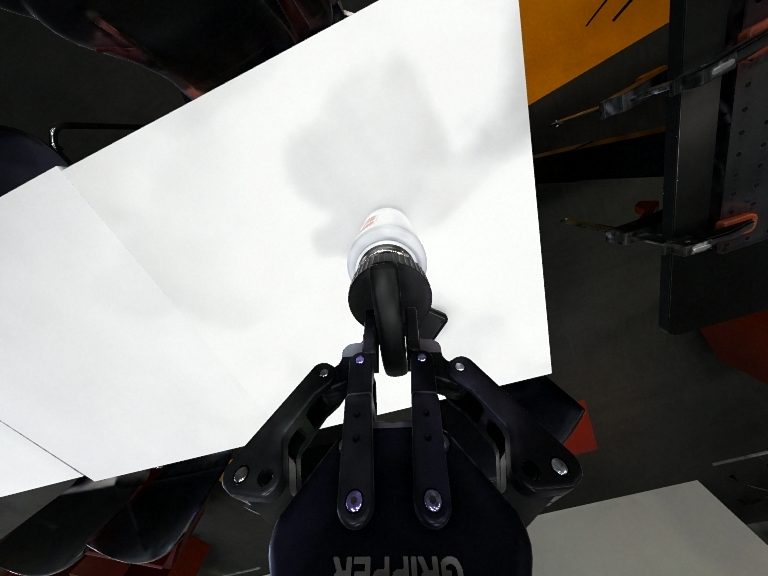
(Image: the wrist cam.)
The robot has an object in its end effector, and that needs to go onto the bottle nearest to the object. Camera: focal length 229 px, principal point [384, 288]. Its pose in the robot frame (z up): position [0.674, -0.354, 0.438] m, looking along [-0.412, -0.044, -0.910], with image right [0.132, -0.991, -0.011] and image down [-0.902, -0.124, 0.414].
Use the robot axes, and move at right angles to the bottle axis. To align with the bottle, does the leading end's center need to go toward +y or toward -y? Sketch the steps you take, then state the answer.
Move to the right ≈ -2.5 mm, along [0.15, -0.99, 0.00]
Move further from the camera ≈ -1.2 mm, along [-0.99, -0.15, 0.00]
y: -2.5 × -0.99 + -1.2 × -0.15 = 2.7 mm
Answer: +y

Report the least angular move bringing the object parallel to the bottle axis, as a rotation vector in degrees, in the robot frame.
[-1, 4, 0]

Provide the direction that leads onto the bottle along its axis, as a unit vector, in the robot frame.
[0.00, 0.00, -1.00]

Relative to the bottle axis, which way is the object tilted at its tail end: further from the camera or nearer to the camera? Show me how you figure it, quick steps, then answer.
If it were straight, the object would be seen about 25° from end-on
It's seen about 29° from end-on
Its tail end leans 29 - 25 = 4° further from the camera, so its leading end points nearer to the camera
Answer: further
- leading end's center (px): [389, 288]
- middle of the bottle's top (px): [386, 278]
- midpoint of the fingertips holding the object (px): [391, 318]

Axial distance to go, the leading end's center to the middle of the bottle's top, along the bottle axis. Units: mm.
Can't tell exactly at this size: probably 8 to 32 mm. A closer look would help.
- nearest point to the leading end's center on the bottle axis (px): [386, 287]
